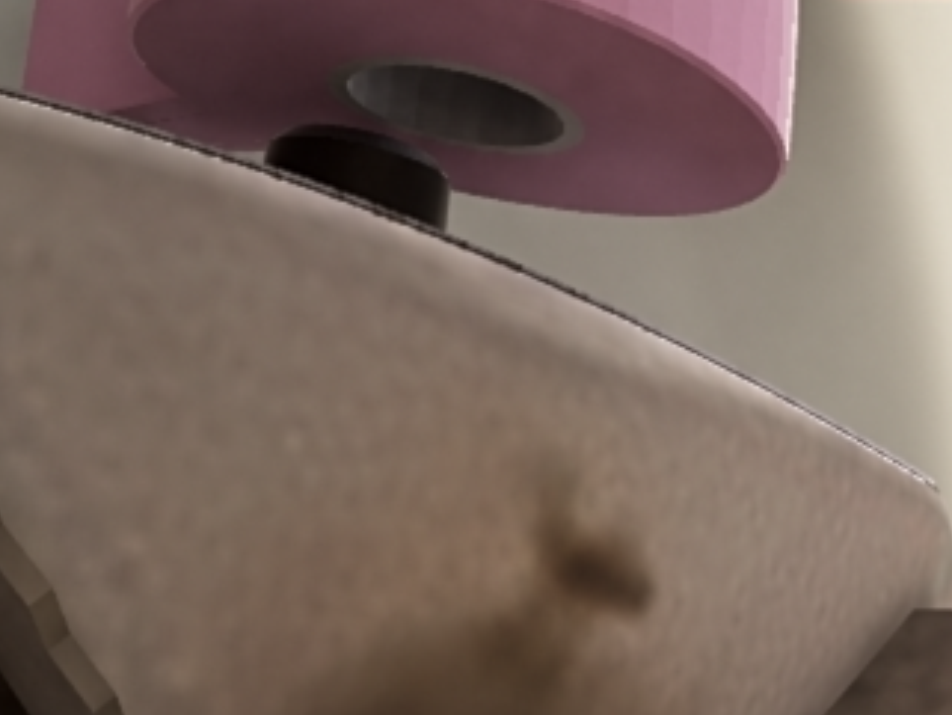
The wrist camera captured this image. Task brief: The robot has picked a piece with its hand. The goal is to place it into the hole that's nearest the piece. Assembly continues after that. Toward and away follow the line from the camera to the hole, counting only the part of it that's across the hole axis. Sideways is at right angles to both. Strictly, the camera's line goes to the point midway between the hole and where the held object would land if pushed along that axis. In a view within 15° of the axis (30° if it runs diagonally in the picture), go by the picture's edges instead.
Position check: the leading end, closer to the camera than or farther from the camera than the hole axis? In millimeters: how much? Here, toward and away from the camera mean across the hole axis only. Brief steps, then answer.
Leading end at (362, 146), hole at (455, 107)
Gap along the axis ≈ 4.0 mm
Pushed straight in, it lands at (366, 112)
Its miss has a component of 22.8 px farther from the camera
Scale that way ≈ 2.89 px/mm
Offset = 22.8 / 2.89 = 7.9 mm
So: Farther, 7.9 mm
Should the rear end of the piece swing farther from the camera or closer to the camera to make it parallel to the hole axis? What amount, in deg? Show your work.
If it were straight, the piece would be seen about 74° from end-on
It's seen about 77° from end-on
Its rear end leans 77 - 74 = 3° farther from the camera, so its leading end points closer to the camera
So: Closer, 3°
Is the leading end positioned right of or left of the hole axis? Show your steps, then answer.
Leading end at (362, 146), hole at (455, 107)
Gap along the axis ≈ 4.0 mm
Pushed straight in, it lands at (366, 112)
Its miss has a component of 88.0 px left
Scale that way ≈ 9.69 px/mm
Offset = 88.0 / 9.69 = 9.1 mm
So: Left
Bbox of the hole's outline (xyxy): [348, 65, 564, 146]
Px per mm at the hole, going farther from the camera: 3.0
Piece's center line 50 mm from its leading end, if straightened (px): (283, 598)
